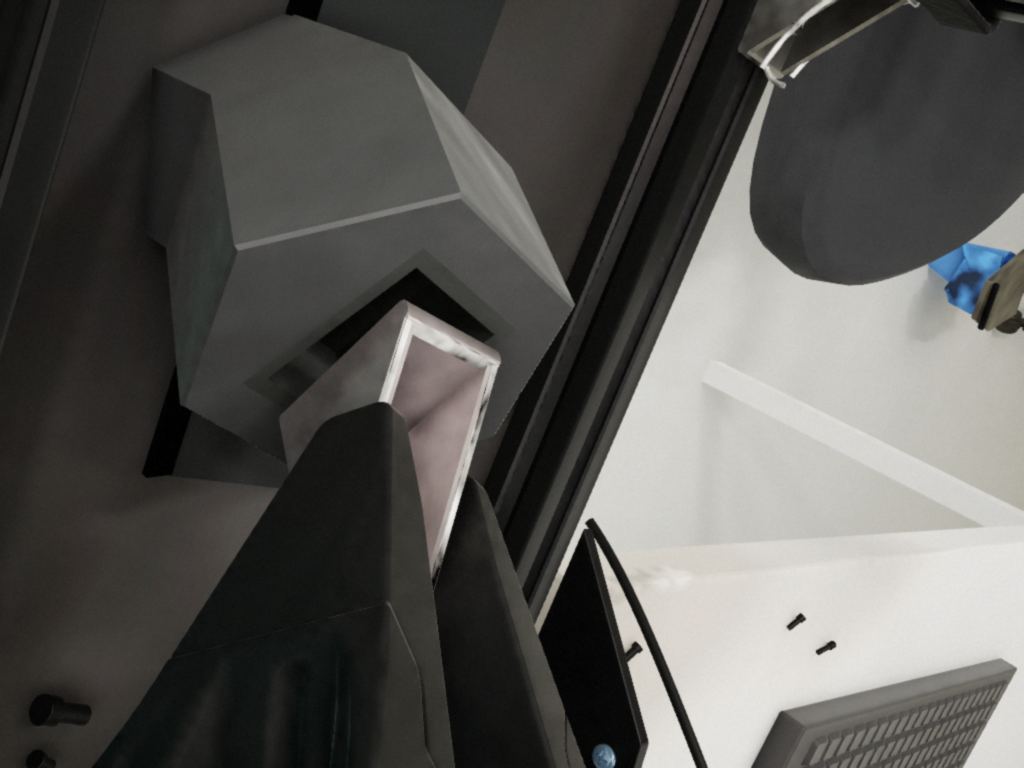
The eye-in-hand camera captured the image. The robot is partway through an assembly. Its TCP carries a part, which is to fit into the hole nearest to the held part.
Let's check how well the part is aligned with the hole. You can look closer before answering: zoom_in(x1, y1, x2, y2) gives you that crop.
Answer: zoom_in(110, 110, 640, 640)
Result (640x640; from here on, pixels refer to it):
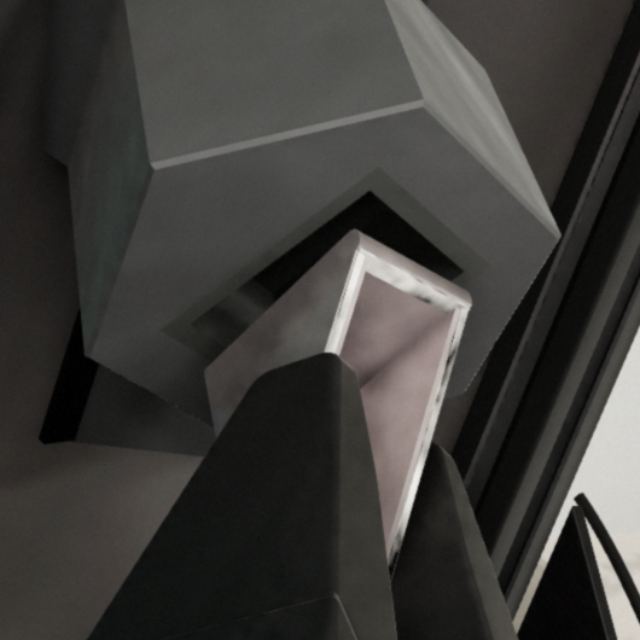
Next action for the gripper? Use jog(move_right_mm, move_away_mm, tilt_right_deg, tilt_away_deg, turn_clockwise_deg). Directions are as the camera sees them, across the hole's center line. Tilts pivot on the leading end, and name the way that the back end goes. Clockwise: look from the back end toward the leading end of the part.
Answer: jog(0.2, -0.1, 0, 0, 9)
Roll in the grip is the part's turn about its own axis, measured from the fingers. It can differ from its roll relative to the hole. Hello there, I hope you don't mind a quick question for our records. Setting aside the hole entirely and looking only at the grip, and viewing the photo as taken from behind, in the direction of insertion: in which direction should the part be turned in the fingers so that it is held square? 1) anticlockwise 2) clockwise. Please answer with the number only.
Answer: 2
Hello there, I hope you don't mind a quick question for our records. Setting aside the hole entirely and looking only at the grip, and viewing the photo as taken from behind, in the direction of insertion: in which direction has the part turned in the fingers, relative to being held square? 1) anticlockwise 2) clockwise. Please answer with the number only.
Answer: 1
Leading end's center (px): [336, 328]
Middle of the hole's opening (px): [329, 297]
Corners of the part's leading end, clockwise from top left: [203, 370], [355, 225], [467, 287], [319, 417]
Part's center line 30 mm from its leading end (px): [394, 535]
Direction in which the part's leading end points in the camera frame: [-0.28, -0.72, 0.64]
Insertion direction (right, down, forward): [-0.27, -0.72, 0.64]
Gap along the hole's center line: 5 mm
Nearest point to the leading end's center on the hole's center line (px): [337, 327]
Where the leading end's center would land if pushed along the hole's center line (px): [328, 298]
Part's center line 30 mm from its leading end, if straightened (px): [392, 535]
